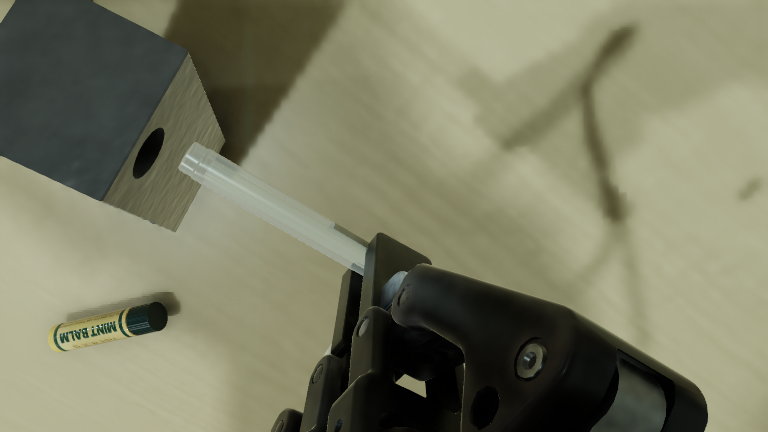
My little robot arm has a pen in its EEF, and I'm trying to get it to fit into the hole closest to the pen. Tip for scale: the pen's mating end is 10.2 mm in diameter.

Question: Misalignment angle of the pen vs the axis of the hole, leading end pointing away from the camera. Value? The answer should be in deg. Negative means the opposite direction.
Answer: -9
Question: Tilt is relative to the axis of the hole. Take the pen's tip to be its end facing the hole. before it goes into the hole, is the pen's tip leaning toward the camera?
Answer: yes
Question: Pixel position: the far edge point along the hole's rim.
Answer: [157, 156]
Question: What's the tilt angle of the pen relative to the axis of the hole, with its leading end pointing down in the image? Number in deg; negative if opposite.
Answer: -5
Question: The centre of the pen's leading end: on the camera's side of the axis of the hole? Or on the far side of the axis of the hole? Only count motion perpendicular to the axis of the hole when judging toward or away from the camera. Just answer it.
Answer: Far side
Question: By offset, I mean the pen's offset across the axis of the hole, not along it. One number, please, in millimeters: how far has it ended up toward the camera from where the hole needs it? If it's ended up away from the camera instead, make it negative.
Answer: -2.6 mm
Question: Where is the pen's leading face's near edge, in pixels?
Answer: [184, 154]
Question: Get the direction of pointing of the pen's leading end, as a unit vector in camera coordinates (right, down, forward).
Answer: [-0.82, -0.50, -0.26]
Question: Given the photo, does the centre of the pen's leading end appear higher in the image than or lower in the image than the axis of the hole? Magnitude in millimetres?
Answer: 4.2 mm higher
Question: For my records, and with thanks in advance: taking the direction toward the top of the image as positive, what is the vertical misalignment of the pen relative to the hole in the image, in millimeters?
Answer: +4.2 mm
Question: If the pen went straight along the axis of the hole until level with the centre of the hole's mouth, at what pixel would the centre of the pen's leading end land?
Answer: [158, 141]
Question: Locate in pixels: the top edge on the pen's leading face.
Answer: [195, 141]
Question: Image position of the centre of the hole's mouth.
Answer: [149, 153]
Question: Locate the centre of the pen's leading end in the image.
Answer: [186, 155]
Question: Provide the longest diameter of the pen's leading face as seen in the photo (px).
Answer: 33
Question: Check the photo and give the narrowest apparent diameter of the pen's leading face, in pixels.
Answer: 4
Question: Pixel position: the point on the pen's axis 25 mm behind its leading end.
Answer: [262, 199]
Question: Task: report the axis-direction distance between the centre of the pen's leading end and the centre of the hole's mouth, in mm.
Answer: 8.7
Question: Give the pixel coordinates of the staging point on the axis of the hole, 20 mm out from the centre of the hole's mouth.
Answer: [214, 184]
